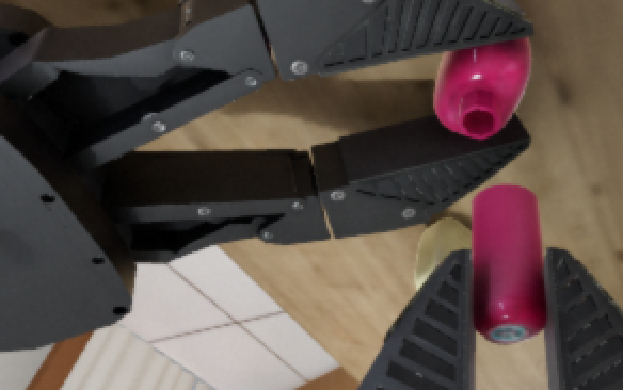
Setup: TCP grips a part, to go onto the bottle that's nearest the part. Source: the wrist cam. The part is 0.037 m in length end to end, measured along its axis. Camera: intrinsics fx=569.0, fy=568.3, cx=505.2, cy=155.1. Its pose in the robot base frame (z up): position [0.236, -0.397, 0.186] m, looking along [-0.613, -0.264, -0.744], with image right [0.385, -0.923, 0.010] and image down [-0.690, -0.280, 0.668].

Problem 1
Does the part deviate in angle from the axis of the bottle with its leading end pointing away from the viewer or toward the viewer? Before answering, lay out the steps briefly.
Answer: If it were straight, the part would be seen about 47° from end-on
It's seen about 53° from end-on
Its rear end leans 53 - 47 = 6° away from the viewer, so its leading end points toward the viewer
=> Toward
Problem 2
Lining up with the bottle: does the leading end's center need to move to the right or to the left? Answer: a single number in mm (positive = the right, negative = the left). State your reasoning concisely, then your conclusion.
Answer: Leading end at [505, 203], bottle at [479, 122]
Gap along the axis ≈ 33.0 mm
Pushed straight on, it lands at [504, 126]
Its miss has a component of 25.2 px to the right
Scale that way ≈ 3.22 px/mm
Offset = 25.2 / 3.22 = 7.8 mm
=> -7.8
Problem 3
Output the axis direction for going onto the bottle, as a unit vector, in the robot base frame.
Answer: [0.00, 0.00, -1.00]
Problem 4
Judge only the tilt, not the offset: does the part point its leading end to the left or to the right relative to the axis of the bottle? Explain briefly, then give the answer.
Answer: Leading end at [505, 203]
30 mm back along its center line: [509, 306]
If it were straight, that would be at [506, 299]
The difference has a component of 3.6 px to the right
At about 4.33 px/mm, that's 3.6 / 4.33 = 0.8 mm
Its rear end leans asin(0.8 / 30) = 2° that way, so its leading end points to the left
=> Left
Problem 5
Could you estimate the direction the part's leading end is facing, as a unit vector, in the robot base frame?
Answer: [0.09, 0.07, -0.99]
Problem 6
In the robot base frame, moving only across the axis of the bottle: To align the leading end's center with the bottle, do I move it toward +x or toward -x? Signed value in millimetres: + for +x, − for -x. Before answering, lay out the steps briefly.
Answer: Move to the right ≈ -7.8 mm, along [0.36, -0.93, 0.00]
Move away from the viewer ≈ -1.2 mm, along [-0.93, -0.36, 0.00]
x: -7.8 × 0.36 + -1.2 × -0.93 = -1.7 mm
=> -1.7
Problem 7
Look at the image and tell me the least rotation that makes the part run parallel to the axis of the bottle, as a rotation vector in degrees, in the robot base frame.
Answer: [-4, 5, 0]
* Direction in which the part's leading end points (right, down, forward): [-0.04, -0.75, 0.66]
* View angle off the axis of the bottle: 39 degrees
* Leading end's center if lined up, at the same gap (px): [476, 200]
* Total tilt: 7 degrees
